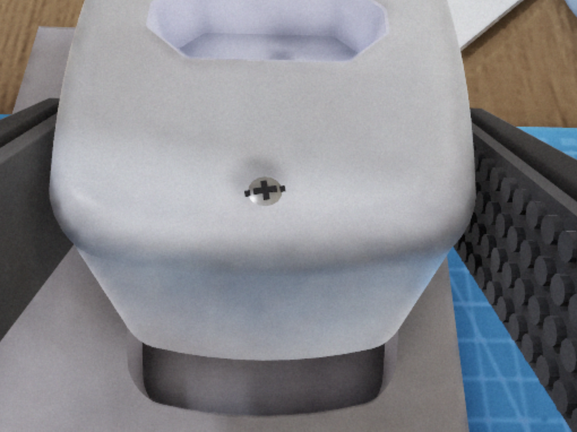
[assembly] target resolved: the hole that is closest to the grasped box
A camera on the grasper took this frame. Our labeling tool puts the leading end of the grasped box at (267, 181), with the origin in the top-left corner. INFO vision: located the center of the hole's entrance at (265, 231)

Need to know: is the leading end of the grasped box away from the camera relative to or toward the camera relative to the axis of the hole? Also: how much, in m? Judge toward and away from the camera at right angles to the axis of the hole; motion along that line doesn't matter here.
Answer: Away, 0.0054 m

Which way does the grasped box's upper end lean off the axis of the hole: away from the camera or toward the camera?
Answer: Away

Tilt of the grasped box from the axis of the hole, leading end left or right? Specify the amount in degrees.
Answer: Left, 1 degree

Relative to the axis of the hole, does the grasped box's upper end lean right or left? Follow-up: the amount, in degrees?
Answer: Right, 1 degree

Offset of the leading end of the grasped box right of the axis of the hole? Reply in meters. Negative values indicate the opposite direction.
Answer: 0.0005
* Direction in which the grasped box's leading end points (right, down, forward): [-0.04, 0.58, 0.82]
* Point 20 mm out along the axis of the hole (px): (264, 192)
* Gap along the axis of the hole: 0.0150 m
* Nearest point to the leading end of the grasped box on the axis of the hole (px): (265, 203)
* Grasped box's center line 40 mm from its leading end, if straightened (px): (266, 66)
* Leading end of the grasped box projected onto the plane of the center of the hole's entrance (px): (267, 210)
